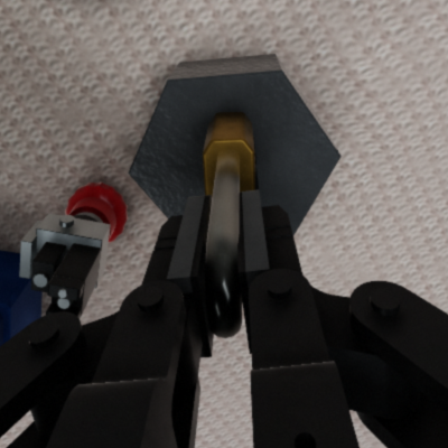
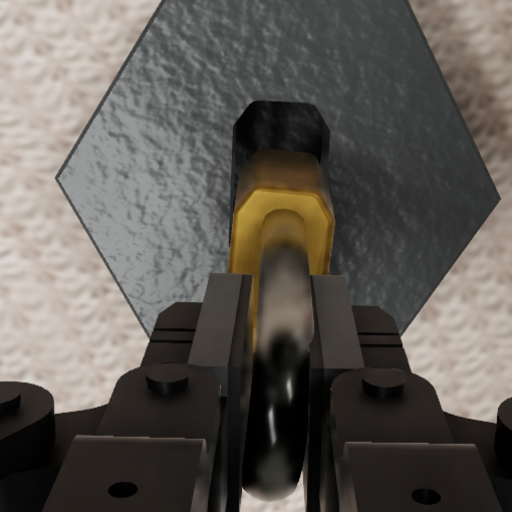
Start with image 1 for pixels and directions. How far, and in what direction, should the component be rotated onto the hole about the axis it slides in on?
3.4 degrees counterclockwise
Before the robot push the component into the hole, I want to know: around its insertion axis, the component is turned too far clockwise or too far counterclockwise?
Too far clockwise
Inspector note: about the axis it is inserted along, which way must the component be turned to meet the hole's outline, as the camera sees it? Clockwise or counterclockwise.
counterclockwise
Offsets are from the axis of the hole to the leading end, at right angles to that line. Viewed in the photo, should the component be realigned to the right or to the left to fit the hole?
Right
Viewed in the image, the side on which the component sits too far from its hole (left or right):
Left
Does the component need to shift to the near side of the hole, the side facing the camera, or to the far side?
far
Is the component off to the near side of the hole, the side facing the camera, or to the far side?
near
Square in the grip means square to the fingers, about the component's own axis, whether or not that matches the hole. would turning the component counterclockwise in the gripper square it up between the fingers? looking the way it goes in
yes
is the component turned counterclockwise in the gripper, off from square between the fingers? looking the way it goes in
no
